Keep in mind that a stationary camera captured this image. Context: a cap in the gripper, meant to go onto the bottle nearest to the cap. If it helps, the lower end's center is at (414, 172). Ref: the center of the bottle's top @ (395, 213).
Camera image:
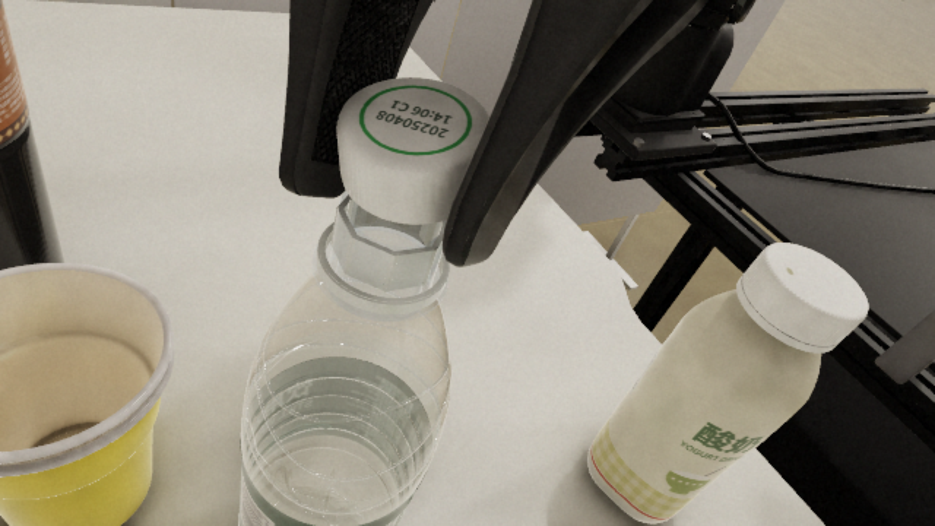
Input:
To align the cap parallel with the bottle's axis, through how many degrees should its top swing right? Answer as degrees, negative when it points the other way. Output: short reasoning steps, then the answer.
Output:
Lower end at (414, 172)
10 mm back along its center line: (415, 135)
If it were straight, that would be at (425, 133)
The difference has a component of 8.5 px left
At about 4.96 px/mm, that's 8.5 / 4.96 = 1.7 mm
Its top leans asin(1.7 / 10) = 10° that way, so its lower end points right
Answer: +10
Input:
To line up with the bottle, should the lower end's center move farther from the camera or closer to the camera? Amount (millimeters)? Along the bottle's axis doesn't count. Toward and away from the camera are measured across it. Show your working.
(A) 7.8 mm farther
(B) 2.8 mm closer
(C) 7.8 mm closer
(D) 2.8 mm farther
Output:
Lower end at (414, 172), bottle at (395, 213)
Gap along the axis ≈ 10.0 mm
Pushed straight on, it lands at (405, 208)
Its miss has a component of 7.6 px farther from the camera
Scale that way ≈ 2.72 px/mm
Offset = 7.6 / 2.72 = 2.8 mm
Answer: B
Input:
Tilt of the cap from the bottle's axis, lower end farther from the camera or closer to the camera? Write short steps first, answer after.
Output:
If it were straight, the cap would be seen about 56° from end-on
It's seen about 48° from end-on
Its top leans 56 - 48 = 8° closer to the camera, so its lower end points farther from the camera
Answer: Farther
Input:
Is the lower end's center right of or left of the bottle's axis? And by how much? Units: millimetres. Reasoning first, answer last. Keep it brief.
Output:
Lower end at (414, 172), bottle at (395, 213)
Gap along the axis ≈ 10.0 mm
Pushed straight on, it lands at (405, 208)
Its miss has a component of 8.2 px right
Scale that way ≈ 4.49 px/mm
Offset = 8.2 / 4.49 = 1.8 mm
Answer: Right, 1.8 mm
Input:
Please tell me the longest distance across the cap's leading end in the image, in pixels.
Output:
146 px
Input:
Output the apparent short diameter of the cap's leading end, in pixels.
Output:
98 px
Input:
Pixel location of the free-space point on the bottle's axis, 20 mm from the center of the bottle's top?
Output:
(414, 137)
